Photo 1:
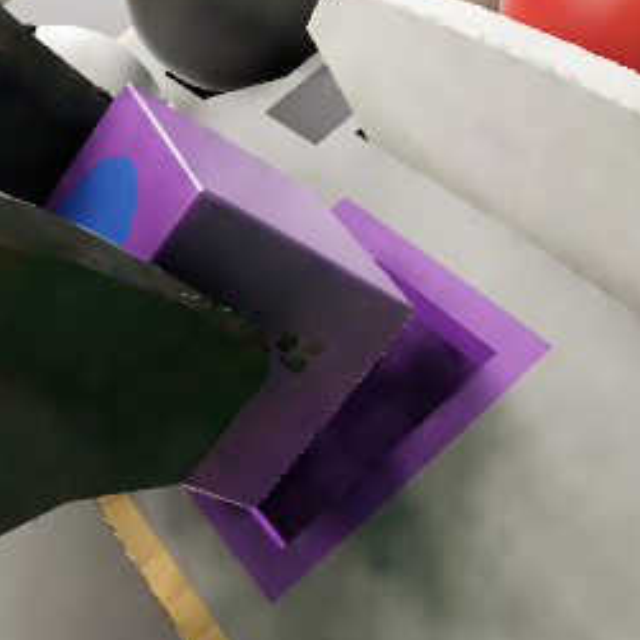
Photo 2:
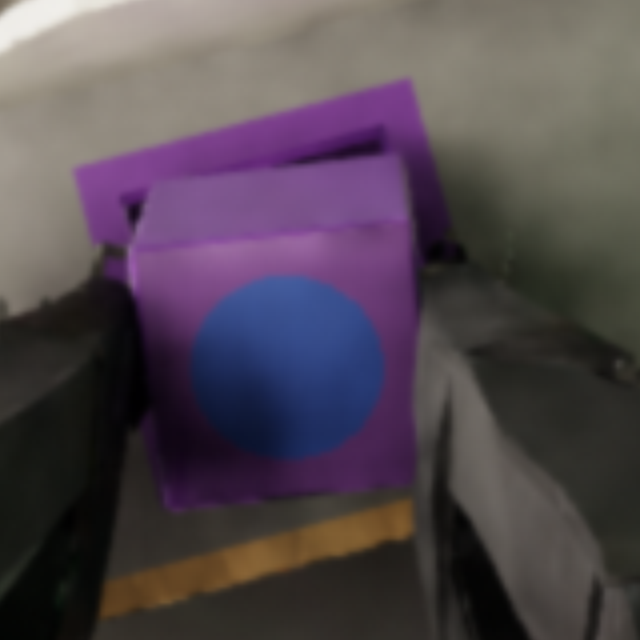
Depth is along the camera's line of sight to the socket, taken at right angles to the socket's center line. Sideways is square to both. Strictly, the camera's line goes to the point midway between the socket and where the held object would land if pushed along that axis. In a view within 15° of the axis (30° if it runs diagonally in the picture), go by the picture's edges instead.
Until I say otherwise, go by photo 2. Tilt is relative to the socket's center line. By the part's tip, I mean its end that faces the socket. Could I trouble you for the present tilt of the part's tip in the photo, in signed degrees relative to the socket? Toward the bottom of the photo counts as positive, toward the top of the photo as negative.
-22°
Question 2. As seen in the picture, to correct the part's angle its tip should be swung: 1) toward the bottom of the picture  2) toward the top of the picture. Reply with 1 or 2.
1
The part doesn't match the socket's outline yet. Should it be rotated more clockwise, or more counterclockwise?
It should be rotated more counterclockwise.
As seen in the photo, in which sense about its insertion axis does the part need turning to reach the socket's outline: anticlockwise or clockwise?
anticlockwise
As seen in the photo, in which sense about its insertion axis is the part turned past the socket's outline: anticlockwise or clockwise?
clockwise
